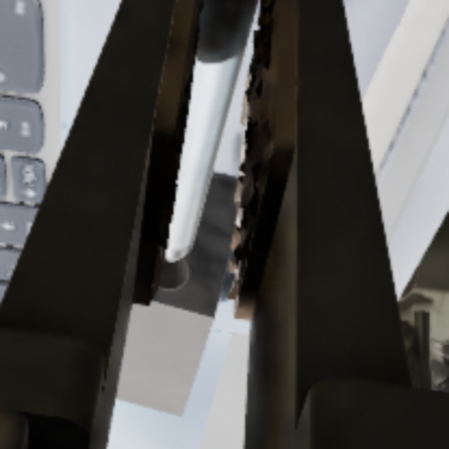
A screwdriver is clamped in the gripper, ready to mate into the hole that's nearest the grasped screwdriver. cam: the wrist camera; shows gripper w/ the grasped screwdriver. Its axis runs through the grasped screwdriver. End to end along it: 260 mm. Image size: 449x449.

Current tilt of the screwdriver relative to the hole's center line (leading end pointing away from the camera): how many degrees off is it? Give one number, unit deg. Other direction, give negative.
11
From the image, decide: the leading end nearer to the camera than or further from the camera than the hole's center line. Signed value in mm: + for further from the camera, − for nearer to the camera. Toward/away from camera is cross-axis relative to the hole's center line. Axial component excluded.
2.6
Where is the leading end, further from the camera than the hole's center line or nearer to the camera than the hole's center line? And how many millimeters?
2.6 mm further
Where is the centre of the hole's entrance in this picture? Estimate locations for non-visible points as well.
(168, 271)
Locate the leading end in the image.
(171, 257)
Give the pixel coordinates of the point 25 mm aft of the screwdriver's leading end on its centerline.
(182, 207)
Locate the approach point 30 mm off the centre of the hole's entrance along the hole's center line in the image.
(186, 189)
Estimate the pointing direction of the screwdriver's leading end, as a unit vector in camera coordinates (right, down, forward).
[-0.12, 0.39, 0.91]
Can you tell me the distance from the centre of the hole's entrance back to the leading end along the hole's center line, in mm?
2.0
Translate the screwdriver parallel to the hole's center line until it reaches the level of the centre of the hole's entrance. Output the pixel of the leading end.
(170, 262)
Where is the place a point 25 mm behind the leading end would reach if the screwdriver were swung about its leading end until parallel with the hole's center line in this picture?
(187, 188)
